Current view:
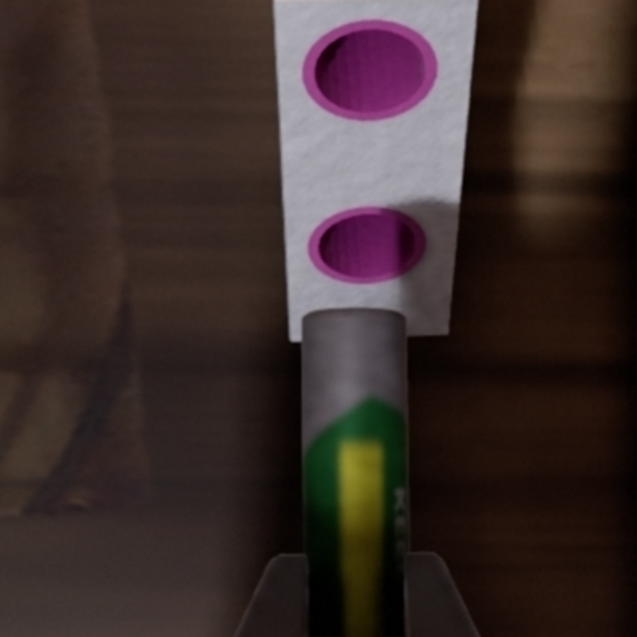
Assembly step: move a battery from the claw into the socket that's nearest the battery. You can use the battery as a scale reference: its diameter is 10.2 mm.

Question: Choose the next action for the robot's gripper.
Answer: Tilt the battery's rear end 4° right and 31° toward the camera, pivoting on its leading end. Shift the battery 4 mm right and 5 mm toward the camera. Then slide it straight in.
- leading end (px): [353, 312]
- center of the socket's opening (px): [370, 72]
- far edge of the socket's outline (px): [373, 112]
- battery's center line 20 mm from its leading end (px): [356, 517]
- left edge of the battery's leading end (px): [301, 312]
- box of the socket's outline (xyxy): [314, 29, 426, 112]
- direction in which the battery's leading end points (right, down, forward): [-0.02, -1.00, 0.09]
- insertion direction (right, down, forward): [-0.09, -0.81, 0.58]
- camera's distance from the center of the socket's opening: 16.3 cm
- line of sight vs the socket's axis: 43°
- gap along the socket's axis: 28 mm
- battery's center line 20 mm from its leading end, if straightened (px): [367, 486]
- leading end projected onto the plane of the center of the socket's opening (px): [338, 109]
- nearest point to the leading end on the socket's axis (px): [389, 276]
